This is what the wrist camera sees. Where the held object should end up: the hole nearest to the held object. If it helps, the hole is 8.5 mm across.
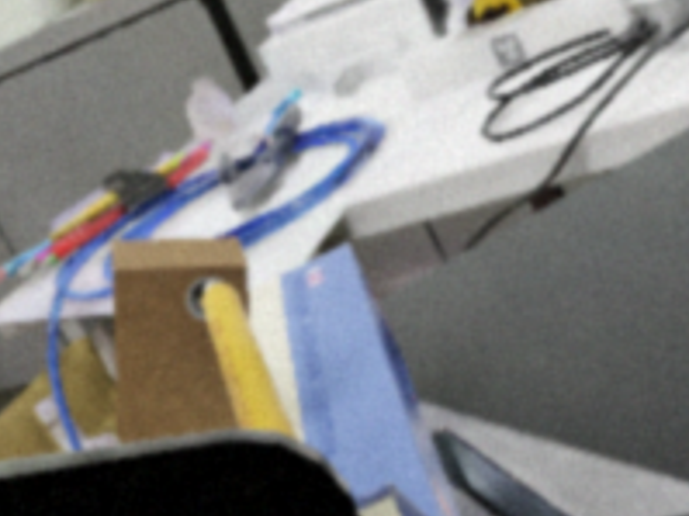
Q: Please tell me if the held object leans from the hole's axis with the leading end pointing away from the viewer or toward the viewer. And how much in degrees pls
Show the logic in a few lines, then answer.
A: If it were straight, the held object would be seen about 16° from end-on
It's seen about 14° from end-on
Its rear end leans 16 - 14 = 2° toward the viewer, so its leading end points away from the viewer
Final answer: away, 2 deg

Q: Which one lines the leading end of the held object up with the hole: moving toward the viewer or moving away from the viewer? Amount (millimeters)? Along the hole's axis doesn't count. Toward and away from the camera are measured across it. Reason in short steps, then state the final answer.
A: Leading end at (215, 287), hole at (209, 298)
Gap along the axis ≈ 17.0 mm
Pushed straight in, it lands at (209, 268)
Its miss has a component of 29.3 px toward the viewer
Scale that way ≈ 4.25 px/mm
Offset = 29.3 / 4.25 = 6.9 mm
Final answer: away, 6.9 mm

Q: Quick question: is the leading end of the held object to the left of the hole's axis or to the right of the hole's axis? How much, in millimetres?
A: right, 2.1 mm
